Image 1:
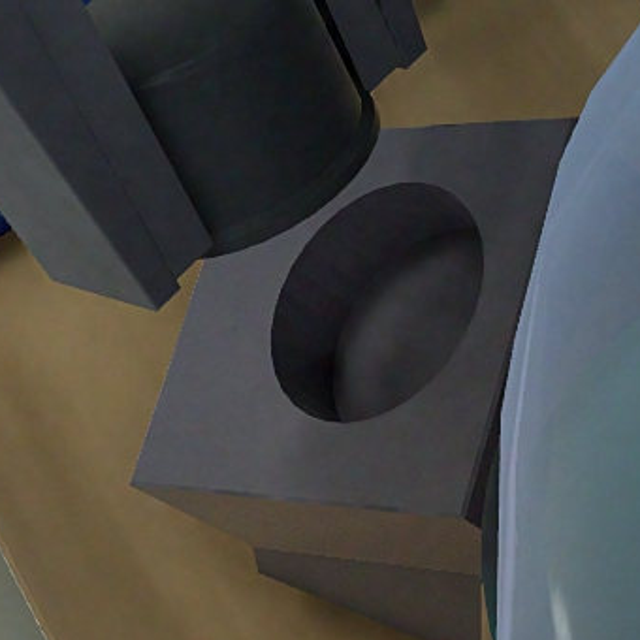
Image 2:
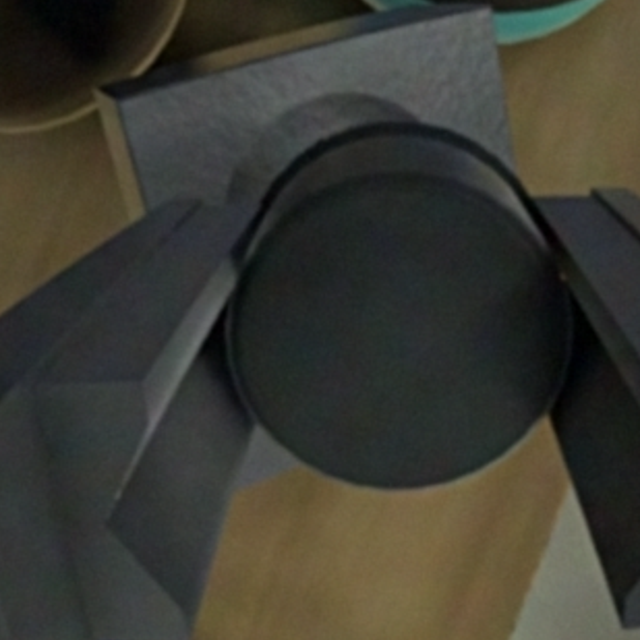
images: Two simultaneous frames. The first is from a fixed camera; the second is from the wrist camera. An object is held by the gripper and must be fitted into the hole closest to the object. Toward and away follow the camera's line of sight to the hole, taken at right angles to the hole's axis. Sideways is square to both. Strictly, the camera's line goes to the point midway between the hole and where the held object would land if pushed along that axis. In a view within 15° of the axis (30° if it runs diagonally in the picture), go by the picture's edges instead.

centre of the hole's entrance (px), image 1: (373, 300)
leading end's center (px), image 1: (251, 168)
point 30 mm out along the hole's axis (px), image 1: (243, 208)
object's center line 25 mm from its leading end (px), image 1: (168, 14)
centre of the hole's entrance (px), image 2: (344, 216)
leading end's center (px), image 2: (396, 271)
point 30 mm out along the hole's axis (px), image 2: (428, 263)
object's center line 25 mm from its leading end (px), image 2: (400, 345)
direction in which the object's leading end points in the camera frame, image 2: [-0.09, -0.40, 0.91]
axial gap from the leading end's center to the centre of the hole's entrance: 31.8 mm
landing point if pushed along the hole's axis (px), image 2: (312, 219)
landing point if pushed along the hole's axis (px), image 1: (388, 268)

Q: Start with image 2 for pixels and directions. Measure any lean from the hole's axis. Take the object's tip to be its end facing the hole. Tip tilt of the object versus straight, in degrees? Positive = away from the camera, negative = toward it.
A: +19°

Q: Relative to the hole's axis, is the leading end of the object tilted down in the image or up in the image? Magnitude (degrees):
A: up, 14°

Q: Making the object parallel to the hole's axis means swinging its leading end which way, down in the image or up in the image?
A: down

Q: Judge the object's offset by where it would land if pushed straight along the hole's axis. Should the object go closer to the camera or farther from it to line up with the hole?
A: Farther
